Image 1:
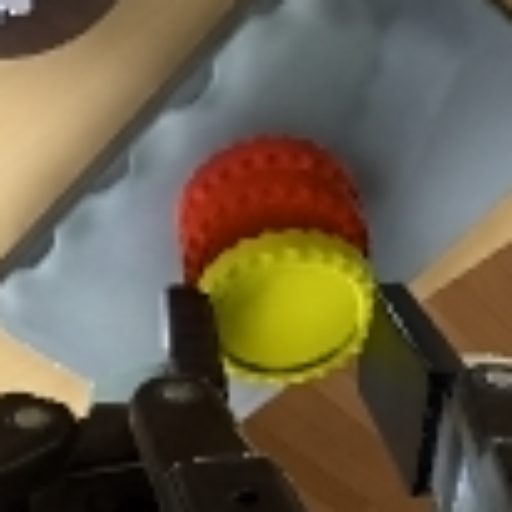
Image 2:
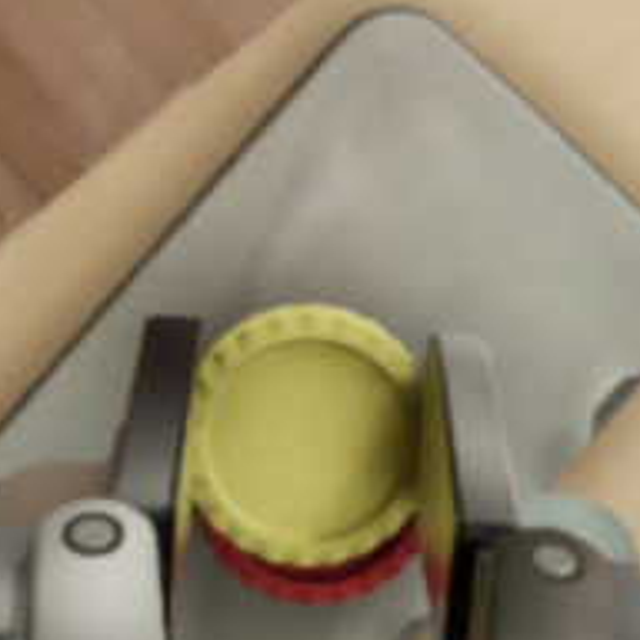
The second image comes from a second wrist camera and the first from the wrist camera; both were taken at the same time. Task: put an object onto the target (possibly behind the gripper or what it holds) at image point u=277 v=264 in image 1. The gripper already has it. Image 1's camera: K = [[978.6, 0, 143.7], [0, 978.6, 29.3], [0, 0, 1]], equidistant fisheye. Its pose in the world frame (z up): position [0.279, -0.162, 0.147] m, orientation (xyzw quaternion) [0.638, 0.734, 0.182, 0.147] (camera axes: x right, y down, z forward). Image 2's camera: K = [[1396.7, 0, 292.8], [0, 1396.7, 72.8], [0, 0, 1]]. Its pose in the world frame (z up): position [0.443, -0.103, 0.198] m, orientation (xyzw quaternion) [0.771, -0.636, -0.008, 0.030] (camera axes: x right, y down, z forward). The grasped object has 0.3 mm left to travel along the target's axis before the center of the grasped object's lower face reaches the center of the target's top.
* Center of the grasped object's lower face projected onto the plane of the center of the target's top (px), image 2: [306, 426]
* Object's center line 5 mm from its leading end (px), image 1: [288, 318]
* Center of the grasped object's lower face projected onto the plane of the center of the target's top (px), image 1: [283, 297]
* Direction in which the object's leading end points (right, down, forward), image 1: [-0.02, -0.45, 0.89]
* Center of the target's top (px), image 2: [317, 485]
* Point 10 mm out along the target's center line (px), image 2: [320, 514]
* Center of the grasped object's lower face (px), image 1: [284, 299]
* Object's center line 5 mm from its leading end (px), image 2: [307, 439]

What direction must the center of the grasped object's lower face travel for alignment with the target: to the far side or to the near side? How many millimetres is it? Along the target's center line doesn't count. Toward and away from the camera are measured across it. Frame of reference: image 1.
Near side, 7.9 mm

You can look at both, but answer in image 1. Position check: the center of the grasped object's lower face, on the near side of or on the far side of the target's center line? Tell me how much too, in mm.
Far side, 7.9 mm
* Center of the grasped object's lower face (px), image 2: [306, 426]
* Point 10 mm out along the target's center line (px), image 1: [285, 305]

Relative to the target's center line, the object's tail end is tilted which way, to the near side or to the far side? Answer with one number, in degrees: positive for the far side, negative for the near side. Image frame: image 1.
0

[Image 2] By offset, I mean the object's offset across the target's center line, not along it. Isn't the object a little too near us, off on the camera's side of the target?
Yes

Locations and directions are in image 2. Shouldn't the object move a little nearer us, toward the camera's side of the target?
No
